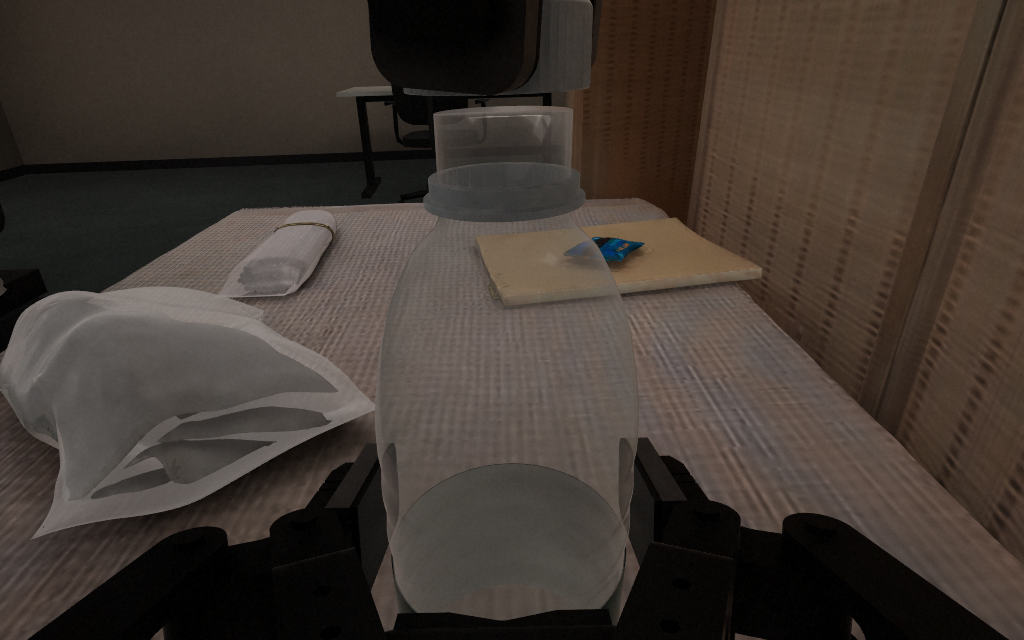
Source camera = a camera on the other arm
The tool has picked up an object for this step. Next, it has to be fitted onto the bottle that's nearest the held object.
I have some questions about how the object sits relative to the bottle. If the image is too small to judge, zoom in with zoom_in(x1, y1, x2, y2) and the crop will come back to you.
zoom_in(340, 0, 640, 300)
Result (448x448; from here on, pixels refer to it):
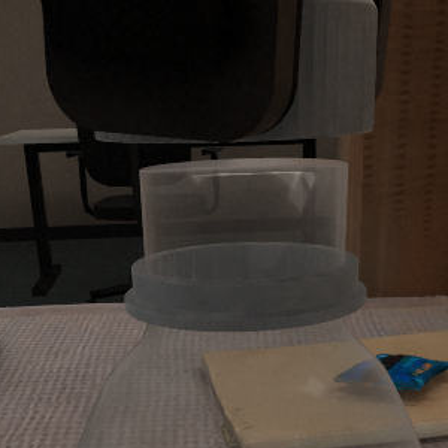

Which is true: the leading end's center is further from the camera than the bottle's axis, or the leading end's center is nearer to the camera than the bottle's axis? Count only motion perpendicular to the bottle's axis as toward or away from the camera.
Nearer

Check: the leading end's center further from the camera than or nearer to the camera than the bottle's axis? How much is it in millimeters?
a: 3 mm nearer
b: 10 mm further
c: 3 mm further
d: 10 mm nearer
d

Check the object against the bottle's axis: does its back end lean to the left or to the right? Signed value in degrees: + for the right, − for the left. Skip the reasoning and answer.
0
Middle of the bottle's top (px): (243, 165)
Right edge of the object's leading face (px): (372, 129)
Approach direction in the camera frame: [0.02, 0.91, 0.42]
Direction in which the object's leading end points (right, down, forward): [0.03, 0.91, 0.42]
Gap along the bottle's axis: 4 mm
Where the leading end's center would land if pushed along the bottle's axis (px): (235, 173)
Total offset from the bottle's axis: 10 mm
